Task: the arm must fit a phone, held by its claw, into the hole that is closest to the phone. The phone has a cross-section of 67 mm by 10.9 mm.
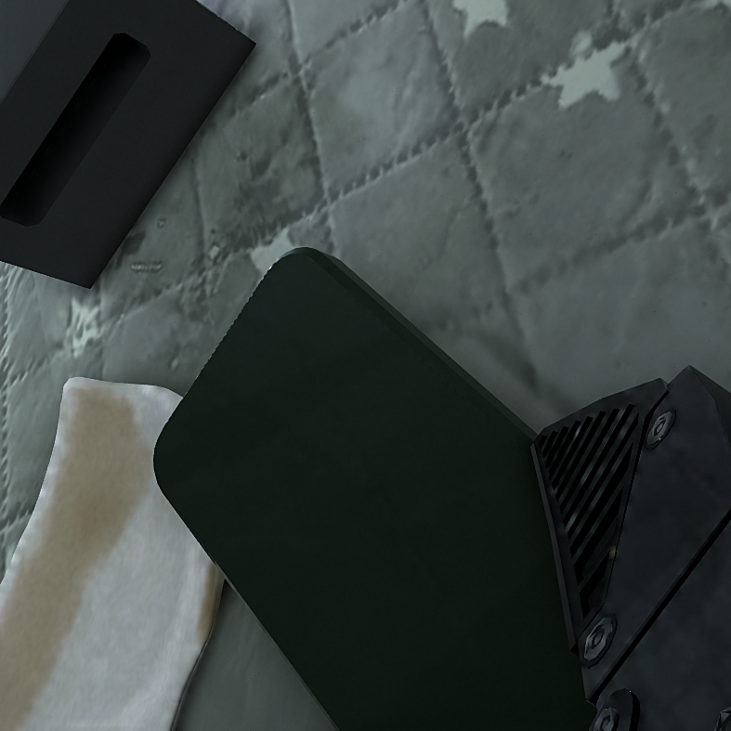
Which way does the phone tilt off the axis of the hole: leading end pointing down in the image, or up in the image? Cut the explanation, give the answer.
Up
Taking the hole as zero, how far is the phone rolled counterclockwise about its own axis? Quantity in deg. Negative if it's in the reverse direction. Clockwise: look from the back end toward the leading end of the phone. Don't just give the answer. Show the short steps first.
Across its leading end, its midline runs from [163, 444] to [291, 252]
Matched to the hole, that would run from [160, 444] to [293, 252]
So it's rolled about 2° counterclockwise
Final answer: 2
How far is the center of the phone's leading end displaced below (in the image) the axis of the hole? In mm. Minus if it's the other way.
4.1
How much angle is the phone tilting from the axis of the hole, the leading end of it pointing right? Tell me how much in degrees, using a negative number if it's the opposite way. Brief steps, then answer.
Leading end at [226, 349]
50 mm back along its center line: [354, 490]
If it were straight, that would be at [339, 488]
The difference has a component of 17.0 px right
At about 4.94 px/mm, that's 17.0 / 4.94 = 3.4 mm
Its back end leans asin(3.4 / 50) = 4° that way, so its leading end points left
Final answer: -4
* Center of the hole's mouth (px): [75, 132]
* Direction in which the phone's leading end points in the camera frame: [-0.68, -0.52, 0.51]
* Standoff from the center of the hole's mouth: 113.5 mm
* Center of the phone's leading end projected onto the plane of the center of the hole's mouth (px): [64, 148]
